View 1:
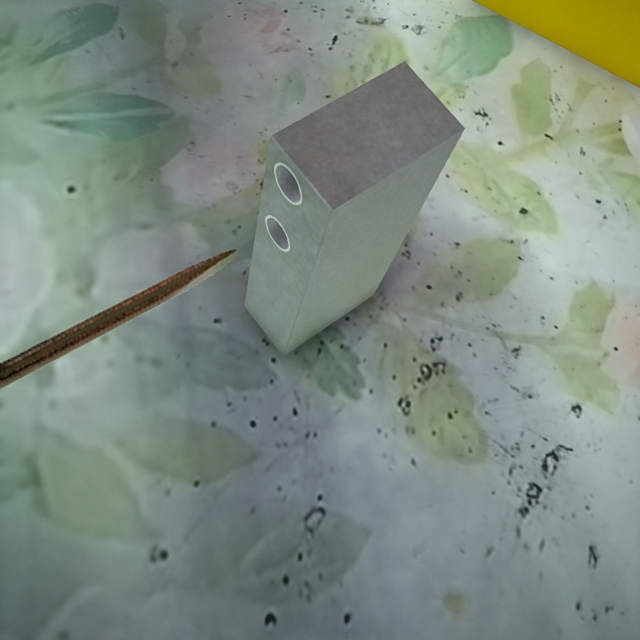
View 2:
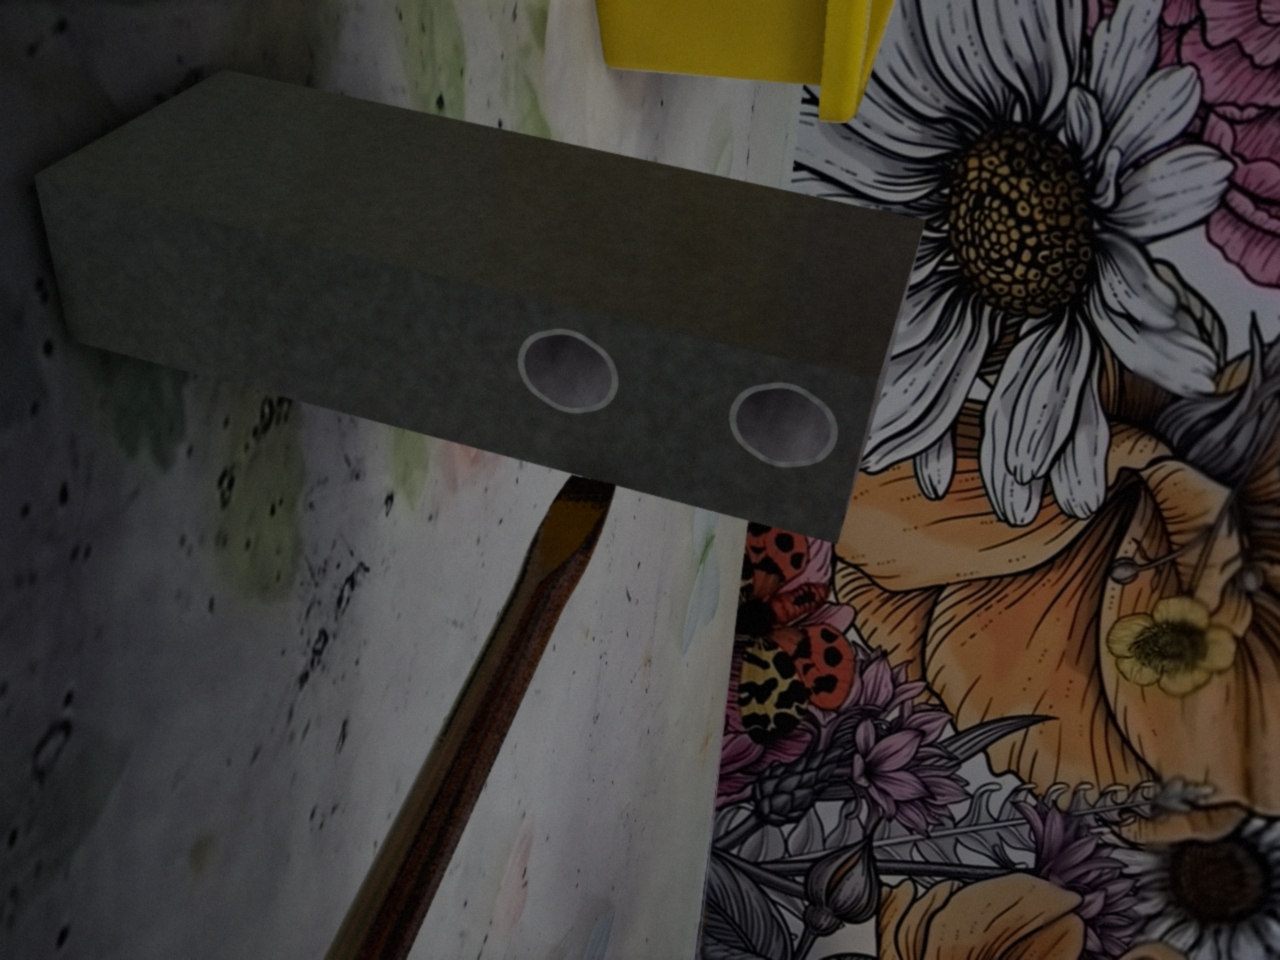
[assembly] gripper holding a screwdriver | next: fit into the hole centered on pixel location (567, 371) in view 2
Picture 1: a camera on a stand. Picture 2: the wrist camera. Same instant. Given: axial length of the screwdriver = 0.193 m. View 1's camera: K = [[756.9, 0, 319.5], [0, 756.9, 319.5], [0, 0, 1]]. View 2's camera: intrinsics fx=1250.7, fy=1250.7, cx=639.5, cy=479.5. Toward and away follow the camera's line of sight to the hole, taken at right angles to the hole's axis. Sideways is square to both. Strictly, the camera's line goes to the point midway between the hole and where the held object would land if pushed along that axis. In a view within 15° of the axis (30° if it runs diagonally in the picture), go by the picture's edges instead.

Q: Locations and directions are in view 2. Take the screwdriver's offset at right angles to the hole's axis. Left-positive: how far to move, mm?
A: 9.0 mm

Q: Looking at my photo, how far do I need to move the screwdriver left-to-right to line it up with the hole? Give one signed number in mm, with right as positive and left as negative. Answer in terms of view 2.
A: -9.0 mm

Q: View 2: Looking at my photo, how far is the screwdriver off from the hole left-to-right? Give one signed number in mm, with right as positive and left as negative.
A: +9.0 mm

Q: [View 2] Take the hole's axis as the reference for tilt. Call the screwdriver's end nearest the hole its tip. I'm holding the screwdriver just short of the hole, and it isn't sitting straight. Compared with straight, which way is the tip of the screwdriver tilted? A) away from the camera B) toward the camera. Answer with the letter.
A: A

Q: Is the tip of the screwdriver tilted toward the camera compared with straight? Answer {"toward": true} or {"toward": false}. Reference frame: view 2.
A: {"toward": false}

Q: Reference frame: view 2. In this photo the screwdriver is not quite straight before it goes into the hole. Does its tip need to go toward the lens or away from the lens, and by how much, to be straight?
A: Toward the lens, 4°

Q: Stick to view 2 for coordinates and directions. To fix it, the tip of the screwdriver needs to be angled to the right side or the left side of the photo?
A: It needs to be angled to the right side.

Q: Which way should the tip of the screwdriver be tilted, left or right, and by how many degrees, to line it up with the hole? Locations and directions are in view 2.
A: Right, 2 degrees
